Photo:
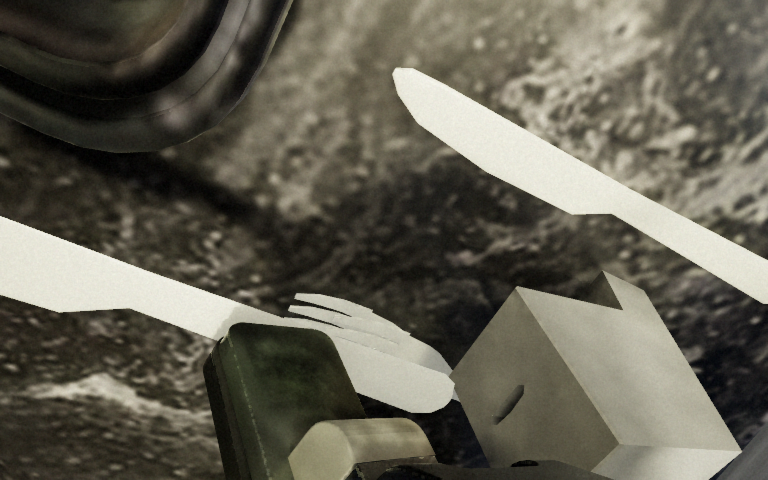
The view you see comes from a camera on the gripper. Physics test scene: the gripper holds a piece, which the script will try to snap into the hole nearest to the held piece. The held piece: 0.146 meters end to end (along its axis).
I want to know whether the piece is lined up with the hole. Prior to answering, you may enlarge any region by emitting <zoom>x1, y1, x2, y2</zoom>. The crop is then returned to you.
<zoom>310, 130, 660, 480</zoom>
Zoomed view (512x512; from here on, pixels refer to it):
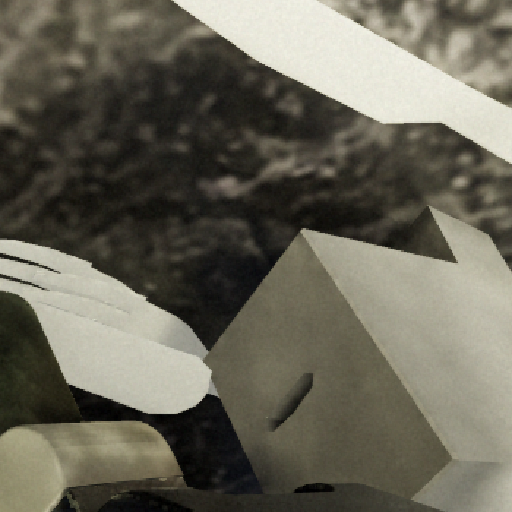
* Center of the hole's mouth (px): (289, 404)
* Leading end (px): (201, 395)
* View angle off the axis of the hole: 47°
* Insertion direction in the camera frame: [0.85, 0.21, 0.49]
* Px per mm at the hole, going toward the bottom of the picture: 6.2
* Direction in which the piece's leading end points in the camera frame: [0.85, 0.37, 0.38]
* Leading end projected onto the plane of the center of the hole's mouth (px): (305, 405)
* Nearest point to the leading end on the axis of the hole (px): (186, 394)
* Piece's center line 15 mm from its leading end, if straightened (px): (117, 387)
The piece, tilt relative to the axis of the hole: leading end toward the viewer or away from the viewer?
Toward
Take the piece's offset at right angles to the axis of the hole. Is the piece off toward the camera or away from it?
toward
